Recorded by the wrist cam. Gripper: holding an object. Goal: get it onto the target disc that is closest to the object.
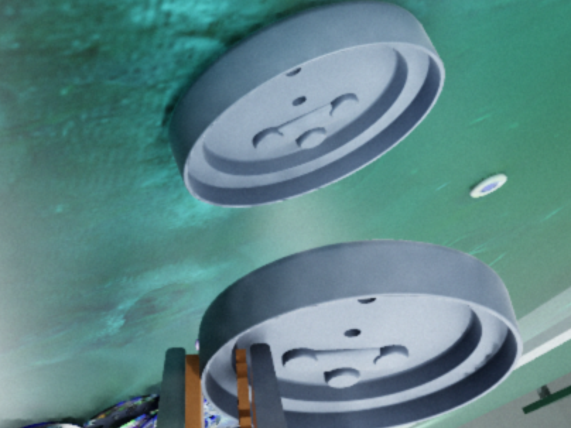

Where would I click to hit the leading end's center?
(350, 318)
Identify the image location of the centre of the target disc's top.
(315, 135)
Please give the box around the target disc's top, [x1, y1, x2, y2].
[183, 41, 445, 208]
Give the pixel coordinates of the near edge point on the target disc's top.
(289, 68)
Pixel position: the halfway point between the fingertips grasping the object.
(219, 374)
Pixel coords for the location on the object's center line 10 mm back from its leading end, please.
(357, 361)
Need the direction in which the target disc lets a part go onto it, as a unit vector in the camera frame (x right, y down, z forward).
[-0.36, -0.87, 0.35]
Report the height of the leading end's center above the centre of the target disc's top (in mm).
42 mm
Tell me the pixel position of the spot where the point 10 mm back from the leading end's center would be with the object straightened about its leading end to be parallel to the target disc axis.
(369, 362)
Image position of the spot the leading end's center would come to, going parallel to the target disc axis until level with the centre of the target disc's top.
(275, 151)
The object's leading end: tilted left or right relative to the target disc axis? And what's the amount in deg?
Right, 13 degrees
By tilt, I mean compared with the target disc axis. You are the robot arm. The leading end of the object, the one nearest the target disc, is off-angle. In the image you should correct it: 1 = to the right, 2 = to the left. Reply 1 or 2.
2
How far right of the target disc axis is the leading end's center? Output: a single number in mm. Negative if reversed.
-10
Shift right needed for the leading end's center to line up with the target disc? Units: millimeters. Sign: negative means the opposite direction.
10
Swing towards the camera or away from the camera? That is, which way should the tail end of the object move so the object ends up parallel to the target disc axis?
Away
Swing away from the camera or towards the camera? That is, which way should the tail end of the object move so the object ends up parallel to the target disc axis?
Away
